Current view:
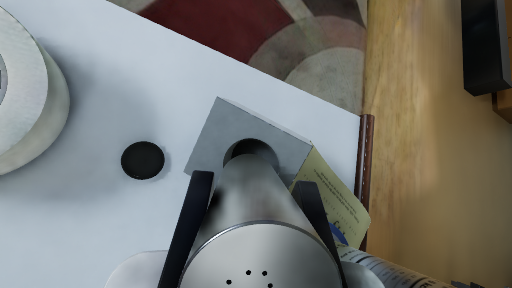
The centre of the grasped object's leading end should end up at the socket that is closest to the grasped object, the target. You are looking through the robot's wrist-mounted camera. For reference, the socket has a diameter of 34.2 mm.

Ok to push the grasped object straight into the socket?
No. Tilt the grasped object's back end 14° left, pivoting on its leading end. Shift the grasped object 0.007 m up in the image. Then push it straight in.
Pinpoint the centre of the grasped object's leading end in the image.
[248, 181]
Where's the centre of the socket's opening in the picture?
[250, 166]
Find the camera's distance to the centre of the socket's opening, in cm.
12.3 cm
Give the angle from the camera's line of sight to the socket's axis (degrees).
18°
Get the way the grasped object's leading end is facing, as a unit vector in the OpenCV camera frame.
[-0.07, -0.11, 0.99]
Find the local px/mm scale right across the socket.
1.7
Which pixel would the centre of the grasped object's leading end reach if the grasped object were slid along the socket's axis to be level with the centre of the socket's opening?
[250, 177]
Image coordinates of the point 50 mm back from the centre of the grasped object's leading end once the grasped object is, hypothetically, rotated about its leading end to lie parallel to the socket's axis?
[215, 228]
